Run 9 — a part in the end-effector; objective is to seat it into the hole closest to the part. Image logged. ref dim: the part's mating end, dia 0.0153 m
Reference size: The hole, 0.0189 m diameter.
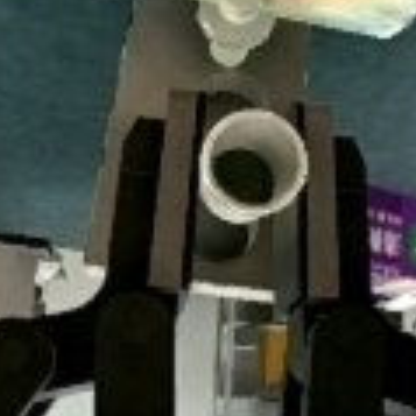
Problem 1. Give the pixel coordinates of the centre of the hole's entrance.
(217,221)
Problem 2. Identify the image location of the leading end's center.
(237,185)
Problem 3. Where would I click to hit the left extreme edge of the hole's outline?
(177,219)
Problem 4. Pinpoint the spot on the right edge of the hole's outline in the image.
(257,223)
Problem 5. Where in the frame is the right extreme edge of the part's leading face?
(275,187)
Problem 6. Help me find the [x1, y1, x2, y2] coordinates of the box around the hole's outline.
[177, 182, 257, 261]
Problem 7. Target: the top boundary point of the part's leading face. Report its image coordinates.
(238,148)
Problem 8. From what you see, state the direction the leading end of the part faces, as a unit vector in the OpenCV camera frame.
[-0.16, 0.31, 0.94]
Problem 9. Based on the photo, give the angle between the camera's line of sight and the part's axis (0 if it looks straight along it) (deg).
13°
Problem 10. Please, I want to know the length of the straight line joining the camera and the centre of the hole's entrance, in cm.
16.6 cm
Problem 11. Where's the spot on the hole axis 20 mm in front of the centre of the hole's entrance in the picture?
(228,201)
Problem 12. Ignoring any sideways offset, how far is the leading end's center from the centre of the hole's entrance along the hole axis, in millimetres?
Can't tell exactly when looking along the axis: probably 27 to 45 mm. A side view would settle it.
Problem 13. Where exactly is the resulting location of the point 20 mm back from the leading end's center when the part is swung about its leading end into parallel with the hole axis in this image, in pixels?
(254,153)
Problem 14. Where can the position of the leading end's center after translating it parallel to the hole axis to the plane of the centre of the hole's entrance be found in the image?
(218,221)
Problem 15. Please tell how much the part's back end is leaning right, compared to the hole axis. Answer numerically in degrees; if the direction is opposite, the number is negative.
-1
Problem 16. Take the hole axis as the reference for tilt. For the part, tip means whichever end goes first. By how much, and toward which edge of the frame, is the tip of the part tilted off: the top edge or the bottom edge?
5° toward the top edge
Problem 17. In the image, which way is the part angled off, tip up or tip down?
Tip up
